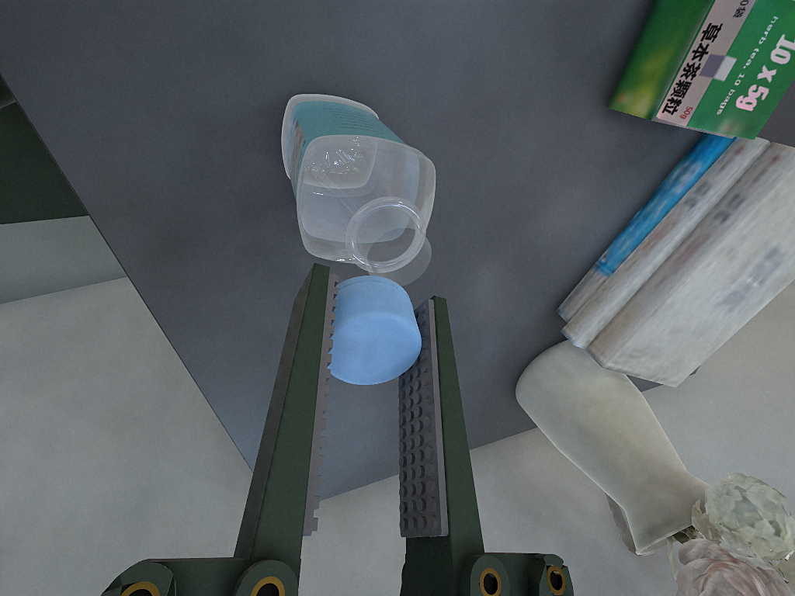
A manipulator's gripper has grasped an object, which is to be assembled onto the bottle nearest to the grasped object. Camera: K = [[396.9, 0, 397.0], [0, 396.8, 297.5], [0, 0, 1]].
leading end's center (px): (365, 313)
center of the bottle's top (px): (386, 237)
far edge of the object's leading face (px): (381, 342)
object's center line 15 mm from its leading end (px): (370, 344)
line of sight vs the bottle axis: 31.9°
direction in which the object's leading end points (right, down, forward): [-0.17, -0.61, 0.77]
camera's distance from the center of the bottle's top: 16.1 cm
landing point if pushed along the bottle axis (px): (346, 262)
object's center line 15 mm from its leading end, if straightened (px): (376, 342)
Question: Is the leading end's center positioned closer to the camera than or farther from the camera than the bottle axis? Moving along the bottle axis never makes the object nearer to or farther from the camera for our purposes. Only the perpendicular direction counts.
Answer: farther
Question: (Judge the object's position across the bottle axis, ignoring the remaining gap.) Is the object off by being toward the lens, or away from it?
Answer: Away from the lens, 2.2 mm.
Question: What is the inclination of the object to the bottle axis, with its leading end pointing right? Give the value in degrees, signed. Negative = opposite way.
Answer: 7.2
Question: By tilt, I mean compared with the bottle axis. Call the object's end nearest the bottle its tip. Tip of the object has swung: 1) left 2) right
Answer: 2
